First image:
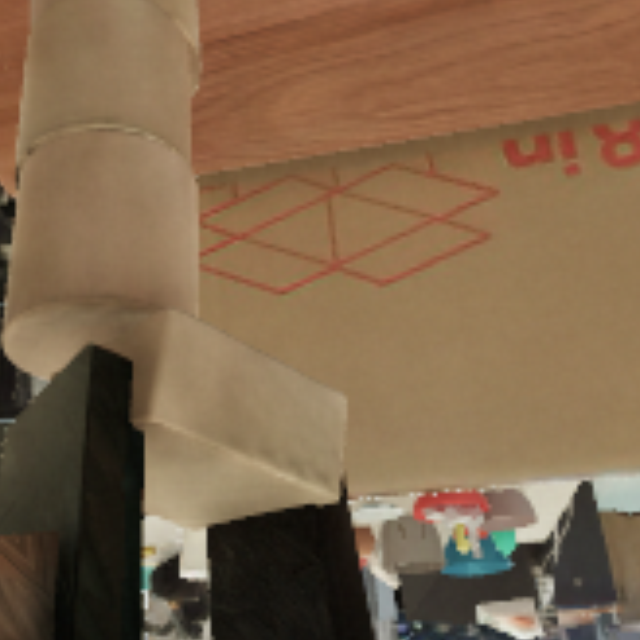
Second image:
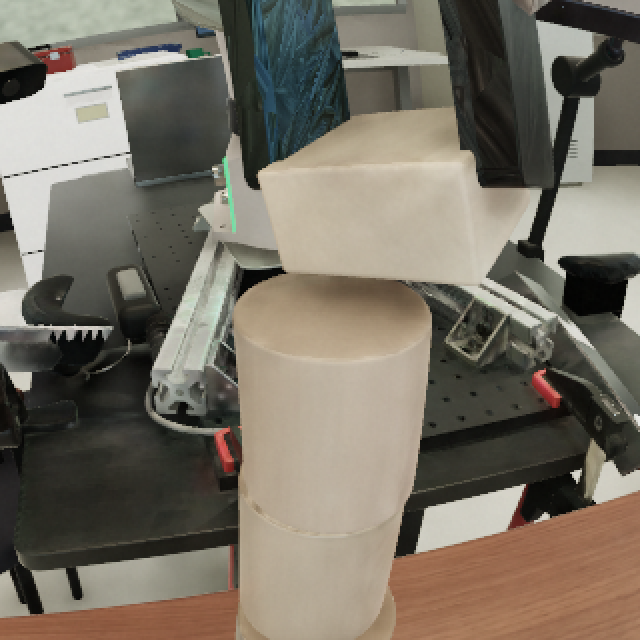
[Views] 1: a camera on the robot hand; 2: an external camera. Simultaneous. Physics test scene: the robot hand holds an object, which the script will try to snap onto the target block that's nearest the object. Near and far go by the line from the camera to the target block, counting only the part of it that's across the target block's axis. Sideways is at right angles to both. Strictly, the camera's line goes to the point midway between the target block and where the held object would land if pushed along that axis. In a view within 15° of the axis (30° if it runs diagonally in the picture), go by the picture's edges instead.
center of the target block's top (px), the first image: (101, 352)
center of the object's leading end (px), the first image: (194, 383)
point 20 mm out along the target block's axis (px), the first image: (96, 482)
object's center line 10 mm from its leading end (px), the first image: (182, 450)
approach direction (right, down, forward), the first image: [-0.02, -0.90, 0.44]
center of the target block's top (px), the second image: (332, 306)
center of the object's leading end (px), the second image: (415, 235)
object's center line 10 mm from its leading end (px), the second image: (402, 167)
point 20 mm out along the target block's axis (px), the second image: (326, 164)
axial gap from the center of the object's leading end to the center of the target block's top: 7.9 mm
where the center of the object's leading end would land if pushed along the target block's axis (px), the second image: (414, 287)
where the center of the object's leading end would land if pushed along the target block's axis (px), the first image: (193, 332)
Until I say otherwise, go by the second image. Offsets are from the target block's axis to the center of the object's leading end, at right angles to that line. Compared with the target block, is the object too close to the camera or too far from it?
Too far
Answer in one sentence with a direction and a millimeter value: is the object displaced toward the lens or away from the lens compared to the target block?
It is displaced 8.0 mm away from the lens.
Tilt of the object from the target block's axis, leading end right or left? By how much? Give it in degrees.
right, 10°
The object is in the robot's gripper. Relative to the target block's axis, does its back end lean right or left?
left
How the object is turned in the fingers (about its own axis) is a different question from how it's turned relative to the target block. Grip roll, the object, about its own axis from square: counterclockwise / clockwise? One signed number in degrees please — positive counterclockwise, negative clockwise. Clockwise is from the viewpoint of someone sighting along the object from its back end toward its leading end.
0
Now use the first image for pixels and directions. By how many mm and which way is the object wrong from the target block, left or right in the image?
13.1 mm right
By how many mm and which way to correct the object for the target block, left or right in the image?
13.1 mm left
